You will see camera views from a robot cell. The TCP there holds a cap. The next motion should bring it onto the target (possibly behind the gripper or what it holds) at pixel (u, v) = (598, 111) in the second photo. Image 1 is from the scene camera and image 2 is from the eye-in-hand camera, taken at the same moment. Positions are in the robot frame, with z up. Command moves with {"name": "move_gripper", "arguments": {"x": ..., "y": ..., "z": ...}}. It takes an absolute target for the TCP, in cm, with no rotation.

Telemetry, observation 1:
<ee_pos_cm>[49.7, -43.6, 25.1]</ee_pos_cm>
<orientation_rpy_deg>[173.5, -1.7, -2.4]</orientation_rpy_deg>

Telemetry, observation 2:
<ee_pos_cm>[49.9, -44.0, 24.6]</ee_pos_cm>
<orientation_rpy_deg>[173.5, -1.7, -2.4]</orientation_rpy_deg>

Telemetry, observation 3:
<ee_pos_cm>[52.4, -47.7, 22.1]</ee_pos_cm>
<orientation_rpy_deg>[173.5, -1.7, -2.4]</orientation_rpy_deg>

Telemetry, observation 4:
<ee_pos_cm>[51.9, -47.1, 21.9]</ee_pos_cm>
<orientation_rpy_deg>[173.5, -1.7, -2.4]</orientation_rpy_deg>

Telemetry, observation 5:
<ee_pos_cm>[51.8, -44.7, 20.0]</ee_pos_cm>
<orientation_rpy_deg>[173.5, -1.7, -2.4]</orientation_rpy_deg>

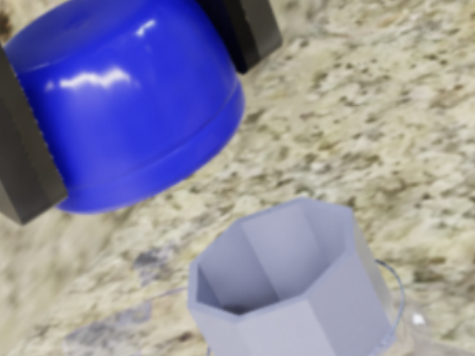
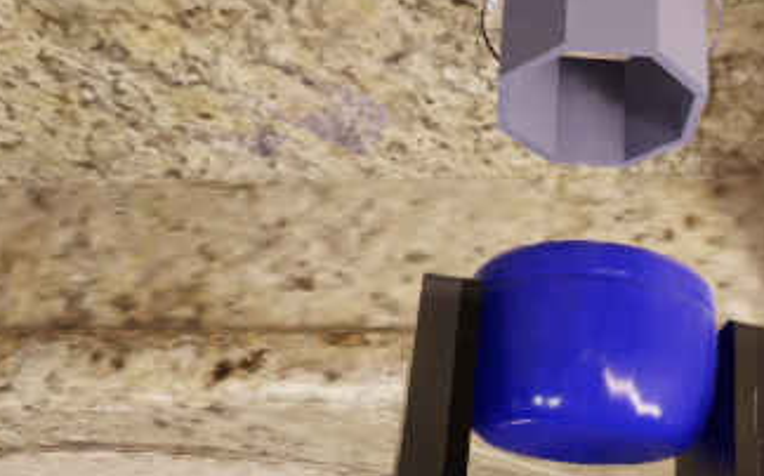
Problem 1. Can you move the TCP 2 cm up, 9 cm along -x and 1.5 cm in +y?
{"name": "move_gripper", "arguments": {"x": 42.8, "y": -43.2, "z": 22.0}}
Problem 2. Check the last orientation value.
[173.5, -1.7, -2.4]
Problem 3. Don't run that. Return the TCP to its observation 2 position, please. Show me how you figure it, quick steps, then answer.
Now at [51.8, -44.7, 20.0]
Move by [-1.9, 0.7, 4.6]
x: 51.8 - 1.9 = 49.9
y: -44.7 + 0.7 = -44.0
z: 20.0 + 4.6 = 24.6
Answer: {"name": "move_gripper", "arguments": {"x": 49.9, "y": -44.0, "z": 24.6}}
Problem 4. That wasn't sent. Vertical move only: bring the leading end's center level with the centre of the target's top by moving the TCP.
{"name": "move_gripper", "arguments": {"x": 51.8, "y": -44.7, "z": 18.3}}
